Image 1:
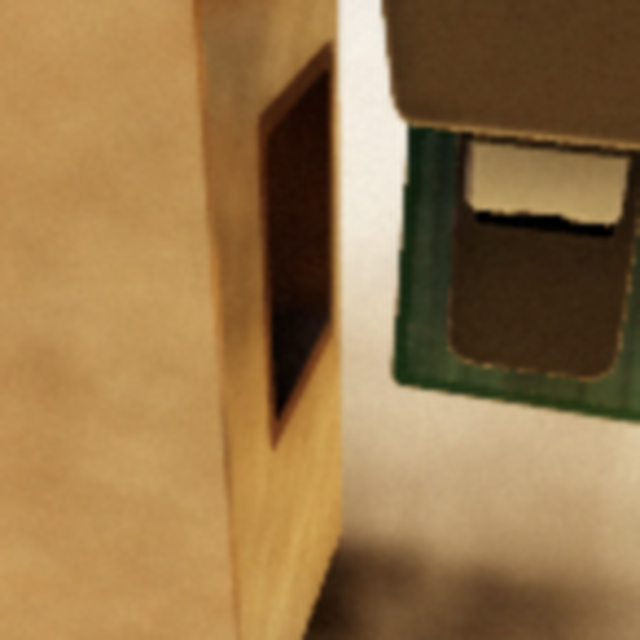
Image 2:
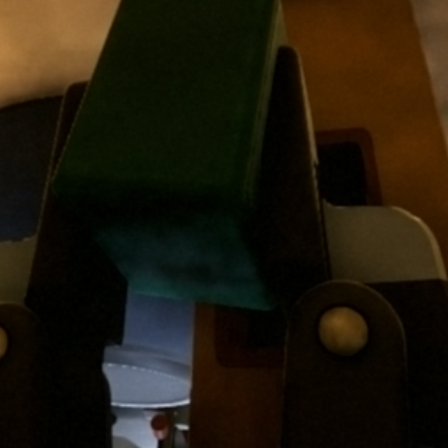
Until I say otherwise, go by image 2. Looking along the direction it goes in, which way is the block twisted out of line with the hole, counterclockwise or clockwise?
It's twisted 9° clockwise out of line.

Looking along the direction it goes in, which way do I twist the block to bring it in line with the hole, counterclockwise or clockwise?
Twist it 9° counterclockwise.

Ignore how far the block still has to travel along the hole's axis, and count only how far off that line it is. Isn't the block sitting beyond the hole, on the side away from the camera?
Yes

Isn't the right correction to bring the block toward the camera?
Yes

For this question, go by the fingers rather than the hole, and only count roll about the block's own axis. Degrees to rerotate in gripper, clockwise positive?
-11°

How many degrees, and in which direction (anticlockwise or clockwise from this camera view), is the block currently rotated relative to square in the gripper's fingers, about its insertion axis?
11°, clockwise

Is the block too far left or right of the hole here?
left

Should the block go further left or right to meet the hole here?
right
